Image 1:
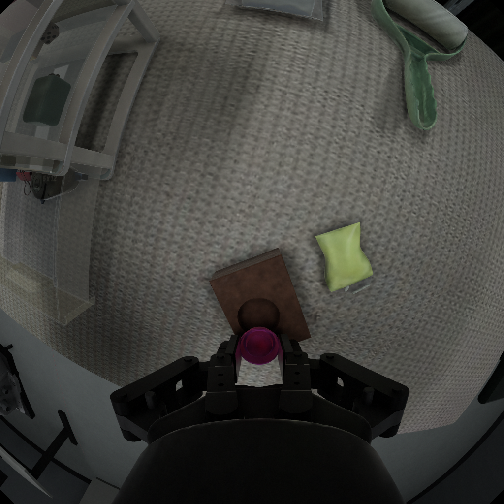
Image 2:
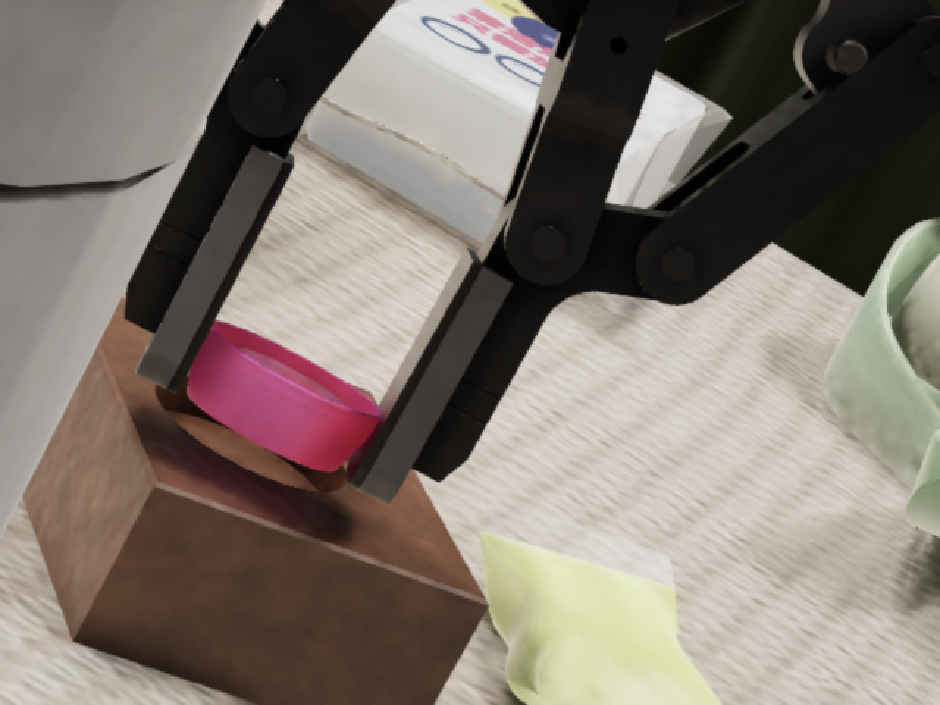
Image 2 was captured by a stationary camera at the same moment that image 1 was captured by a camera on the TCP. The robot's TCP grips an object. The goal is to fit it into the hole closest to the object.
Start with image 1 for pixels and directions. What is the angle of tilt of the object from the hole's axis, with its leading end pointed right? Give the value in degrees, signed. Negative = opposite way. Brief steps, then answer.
Leading end at [259, 341]
10 mm back along its center line: [259, 346]
If it were straight, that would be at [259, 348]
The difference has a component of 0.1 px right
At about 1.38 px/mm, that's 0.1 / 1.38 = 0.1 mm
Its rear end leans asin(0.1 / 10) = 1° that way, so its leading end points left
Final answer: -1
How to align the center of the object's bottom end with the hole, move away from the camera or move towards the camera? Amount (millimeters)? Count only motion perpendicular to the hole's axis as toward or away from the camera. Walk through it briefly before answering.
Image 1: leading end at [259, 341], hole at [258, 317]
Image 2: leading end at [260, 431], hole at [251, 432]
Let g be the gap along the axis, d the offset away from image 1's camera, and s the offset to the right in image 1
s ≈ 0.8 mm
In image 1 it looks 18.9 mm out along the axis: 0.46 g + 0.89 d = 18.9
In image 2 it looks 0.9 mm out along the axis: 0.95 g - 0.31 d + 0.01 s = 0.9
Solving: g = 6.7 mm, d = 17.8 mm
Final answer: 17.8 mm towards
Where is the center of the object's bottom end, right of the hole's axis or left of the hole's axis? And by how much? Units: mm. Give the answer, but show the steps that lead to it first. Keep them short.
Leading end at [259, 341], hole at [258, 317]
Gap along the axis ≈ 6.8 mm
Pushed straight in, it lands at [259, 337]
Its miss has a component of 1.0 px right
Scale that way ≈ 1.29 px/mm
Offset = 1.0 / 1.29 = 0.8 mm
Final answer: 0.8 mm right
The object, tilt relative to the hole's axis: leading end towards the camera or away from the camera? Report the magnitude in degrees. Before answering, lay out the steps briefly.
Leading end at [259, 341]
10 mm back along its center line: [259, 346]
If it were straight, that would be at [259, 348]
The difference has a component of 1.8 px towards the camera
At about 1.1 px/mm, that's 1.8 / 1.1 = 1.6 mm
Its rear end leans asin(1.6 / 10) = 9° that way, so its leading end points away from the camera
Final answer: 9° away
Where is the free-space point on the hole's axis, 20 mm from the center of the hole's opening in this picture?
[258, 330]
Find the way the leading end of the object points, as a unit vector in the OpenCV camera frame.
[0.03, -0.04, 1.00]
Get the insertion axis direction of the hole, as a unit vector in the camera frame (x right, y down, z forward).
[0.04, -0.20, 0.98]
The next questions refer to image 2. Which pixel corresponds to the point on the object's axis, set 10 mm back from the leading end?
[292, 371]
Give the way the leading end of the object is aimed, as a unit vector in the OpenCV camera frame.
[-0.48, 0.87, 0.11]
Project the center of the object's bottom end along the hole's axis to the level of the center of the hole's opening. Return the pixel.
[240, 469]
